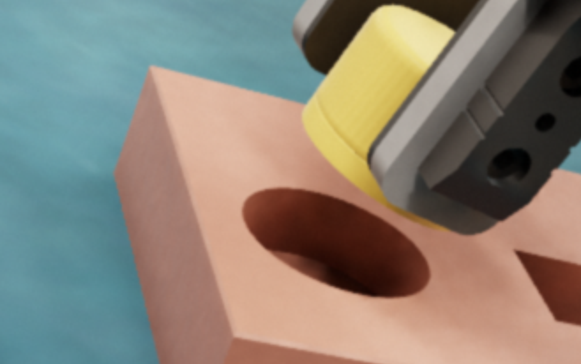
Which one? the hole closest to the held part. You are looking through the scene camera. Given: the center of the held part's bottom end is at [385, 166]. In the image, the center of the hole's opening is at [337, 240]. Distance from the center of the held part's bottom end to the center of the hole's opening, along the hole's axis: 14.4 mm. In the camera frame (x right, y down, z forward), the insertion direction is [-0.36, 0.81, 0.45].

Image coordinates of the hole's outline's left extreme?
[244, 201]
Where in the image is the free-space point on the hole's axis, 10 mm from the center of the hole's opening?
[360, 186]
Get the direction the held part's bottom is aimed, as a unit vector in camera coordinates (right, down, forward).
[-0.56, 0.73, 0.39]
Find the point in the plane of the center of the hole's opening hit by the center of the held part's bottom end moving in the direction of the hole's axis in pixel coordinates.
[352, 244]
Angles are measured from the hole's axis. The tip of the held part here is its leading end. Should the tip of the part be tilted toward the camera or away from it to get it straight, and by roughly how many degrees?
Away from the camera, 3°
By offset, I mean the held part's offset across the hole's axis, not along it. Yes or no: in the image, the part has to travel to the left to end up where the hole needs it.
Yes
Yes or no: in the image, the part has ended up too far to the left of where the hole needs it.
No
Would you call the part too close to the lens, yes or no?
No
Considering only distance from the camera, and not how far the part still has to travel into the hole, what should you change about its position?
Move it closer to the camera
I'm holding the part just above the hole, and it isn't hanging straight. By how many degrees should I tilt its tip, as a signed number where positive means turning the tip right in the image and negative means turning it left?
12°
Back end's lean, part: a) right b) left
a
